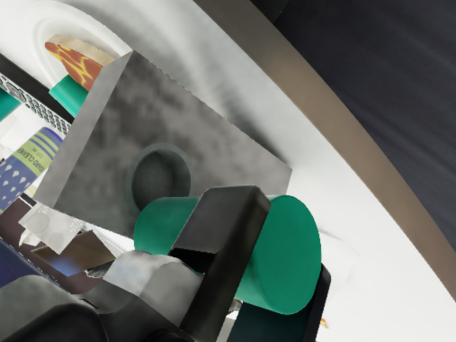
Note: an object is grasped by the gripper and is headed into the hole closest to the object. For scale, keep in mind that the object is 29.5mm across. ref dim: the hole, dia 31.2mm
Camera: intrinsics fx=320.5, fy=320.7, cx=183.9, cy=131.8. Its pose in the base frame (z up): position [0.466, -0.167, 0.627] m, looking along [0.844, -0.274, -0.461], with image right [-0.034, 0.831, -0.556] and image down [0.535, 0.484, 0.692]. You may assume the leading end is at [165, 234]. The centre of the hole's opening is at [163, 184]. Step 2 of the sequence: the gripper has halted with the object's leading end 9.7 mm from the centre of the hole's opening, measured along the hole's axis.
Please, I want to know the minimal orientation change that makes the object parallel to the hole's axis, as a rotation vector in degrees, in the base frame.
[4, 4, -4]
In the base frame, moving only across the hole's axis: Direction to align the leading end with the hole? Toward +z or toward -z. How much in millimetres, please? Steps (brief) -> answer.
Move toward the bottom of the picture ≈ -20.0 mm, along [0.31, 0.33, 0.89]
Move away from the viewer ≈ -0.6 mm, along [0.61, 0.65, -0.46]
z: -20.0 × 0.89 + -0.6 × -0.46 = -17.5 mm
Answer: 17.5 mm -z
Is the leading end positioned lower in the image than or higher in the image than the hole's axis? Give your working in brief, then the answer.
Leading end at [165, 234], hole at [163, 184]
Gap along the axis ≈ 9.7 mm
Pushed straight in, it lands at [152, 229]
Its miss has a component of 46.9 px toward the bottom of the picture
Scale that way ≈ 2.34 px/mm
Offset = 46.9 / 2.34 = 20.0 mm
Answer: lower
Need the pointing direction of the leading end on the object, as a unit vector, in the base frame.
[0.77, -0.63, 0.09]
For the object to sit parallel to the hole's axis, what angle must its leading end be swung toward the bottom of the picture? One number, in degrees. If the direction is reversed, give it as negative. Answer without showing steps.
-6
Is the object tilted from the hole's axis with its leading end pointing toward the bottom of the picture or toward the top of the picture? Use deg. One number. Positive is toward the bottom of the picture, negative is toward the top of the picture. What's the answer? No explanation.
6
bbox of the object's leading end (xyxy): [132, 197, 193, 273]
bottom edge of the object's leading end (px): [158, 273]
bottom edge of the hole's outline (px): [154, 219]
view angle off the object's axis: 34 deg
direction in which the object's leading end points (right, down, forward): [-0.60, 0.17, 0.78]
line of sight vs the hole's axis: 33 deg
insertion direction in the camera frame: [-0.59, 0.06, 0.80]
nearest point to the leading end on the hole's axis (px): [175, 185]
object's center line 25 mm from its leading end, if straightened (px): [204, 248]
